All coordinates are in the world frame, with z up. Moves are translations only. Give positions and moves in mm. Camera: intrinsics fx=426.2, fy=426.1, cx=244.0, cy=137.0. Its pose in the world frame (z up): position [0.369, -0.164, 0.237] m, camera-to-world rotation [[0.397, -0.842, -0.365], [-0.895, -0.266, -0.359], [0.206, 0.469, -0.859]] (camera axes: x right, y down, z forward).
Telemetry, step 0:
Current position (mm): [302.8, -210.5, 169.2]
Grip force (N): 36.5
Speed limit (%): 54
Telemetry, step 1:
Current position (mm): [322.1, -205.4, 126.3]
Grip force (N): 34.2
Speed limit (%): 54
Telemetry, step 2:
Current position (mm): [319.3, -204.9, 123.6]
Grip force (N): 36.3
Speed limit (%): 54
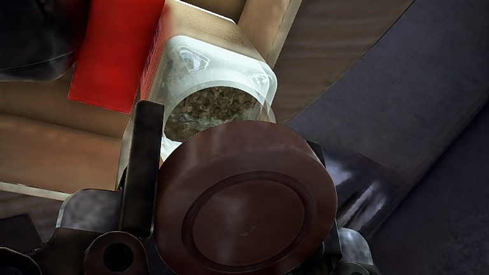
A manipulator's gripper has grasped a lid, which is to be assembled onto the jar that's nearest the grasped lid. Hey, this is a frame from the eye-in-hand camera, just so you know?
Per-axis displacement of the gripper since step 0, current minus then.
[16.5, 5.6, -45.6]
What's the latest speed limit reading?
54%
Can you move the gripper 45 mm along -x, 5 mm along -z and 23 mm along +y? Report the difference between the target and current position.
[-45.0, 23.0, -5.0]
